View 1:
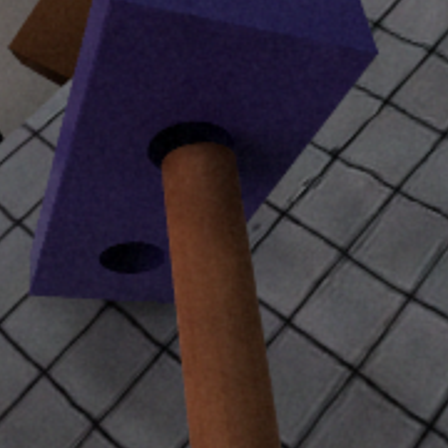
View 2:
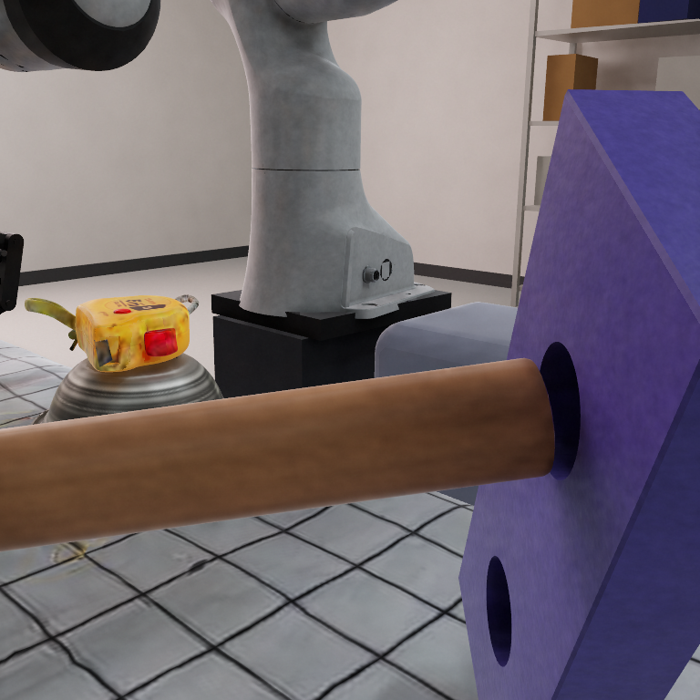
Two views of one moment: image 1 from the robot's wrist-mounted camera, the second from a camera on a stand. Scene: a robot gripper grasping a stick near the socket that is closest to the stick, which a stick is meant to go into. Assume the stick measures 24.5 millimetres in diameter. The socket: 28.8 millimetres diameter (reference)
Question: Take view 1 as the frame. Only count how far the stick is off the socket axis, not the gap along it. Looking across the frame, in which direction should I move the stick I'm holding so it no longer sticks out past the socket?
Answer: To the left.
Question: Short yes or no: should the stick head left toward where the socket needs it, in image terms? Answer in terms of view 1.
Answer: Yes
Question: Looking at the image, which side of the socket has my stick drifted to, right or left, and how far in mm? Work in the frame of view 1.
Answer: Right, 2.0 mm
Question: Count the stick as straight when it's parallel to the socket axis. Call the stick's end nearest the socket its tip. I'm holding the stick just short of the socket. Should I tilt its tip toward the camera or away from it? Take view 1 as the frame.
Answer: Away from the camera.
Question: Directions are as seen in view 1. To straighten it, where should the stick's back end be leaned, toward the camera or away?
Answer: It should be leaned toward the camera.
